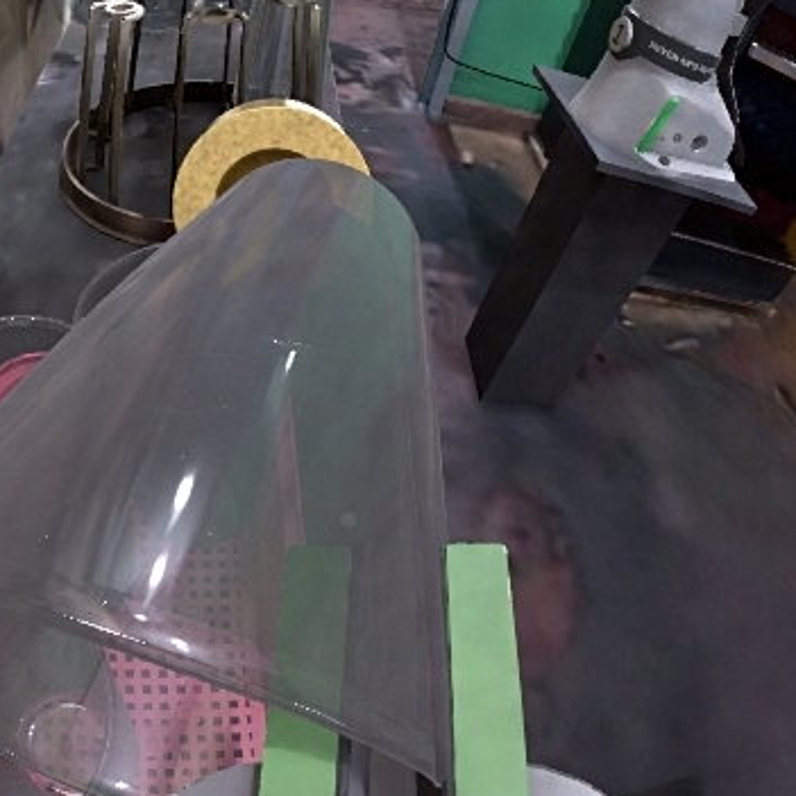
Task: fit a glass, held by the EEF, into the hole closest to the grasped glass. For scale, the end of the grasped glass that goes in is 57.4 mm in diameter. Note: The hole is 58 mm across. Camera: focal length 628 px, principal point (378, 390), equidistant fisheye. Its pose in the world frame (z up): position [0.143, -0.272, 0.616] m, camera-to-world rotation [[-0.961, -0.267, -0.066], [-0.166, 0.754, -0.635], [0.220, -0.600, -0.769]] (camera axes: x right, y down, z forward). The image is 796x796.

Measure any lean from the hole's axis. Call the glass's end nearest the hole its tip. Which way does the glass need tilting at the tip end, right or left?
Left

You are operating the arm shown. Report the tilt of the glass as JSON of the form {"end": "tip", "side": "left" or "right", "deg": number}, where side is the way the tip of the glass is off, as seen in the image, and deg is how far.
{"end": "tip", "side": "right", "deg": 15}

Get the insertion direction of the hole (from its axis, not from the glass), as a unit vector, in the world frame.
[0.24, -0.90, -0.37]

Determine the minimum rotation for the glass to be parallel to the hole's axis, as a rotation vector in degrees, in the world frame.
[11, -2, 13]

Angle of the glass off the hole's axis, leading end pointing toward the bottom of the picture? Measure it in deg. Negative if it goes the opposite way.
-7

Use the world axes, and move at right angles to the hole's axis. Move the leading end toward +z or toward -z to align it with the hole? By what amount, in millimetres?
24.2 mm -z

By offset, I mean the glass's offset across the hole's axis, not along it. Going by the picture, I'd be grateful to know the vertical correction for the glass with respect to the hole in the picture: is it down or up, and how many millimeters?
Down, 24.8 mm

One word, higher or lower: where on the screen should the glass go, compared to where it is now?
lower

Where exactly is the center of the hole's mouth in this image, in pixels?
(273, 206)

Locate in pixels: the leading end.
(313, 258)

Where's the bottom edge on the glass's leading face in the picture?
(320, 346)

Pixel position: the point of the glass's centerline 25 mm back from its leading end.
(292, 310)

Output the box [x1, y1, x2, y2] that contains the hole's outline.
[213, 148, 333, 263]

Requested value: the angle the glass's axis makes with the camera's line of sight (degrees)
29

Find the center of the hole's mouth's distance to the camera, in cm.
30.8 cm

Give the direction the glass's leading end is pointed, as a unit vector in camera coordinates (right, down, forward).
[0.10, -0.62, 0.78]

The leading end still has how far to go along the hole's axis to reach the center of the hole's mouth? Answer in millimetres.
Can't tell exactly when looking along the axis: probably 142 to 174 mm. A side view would help.

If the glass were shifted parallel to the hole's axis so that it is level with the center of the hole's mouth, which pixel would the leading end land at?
(291, 155)
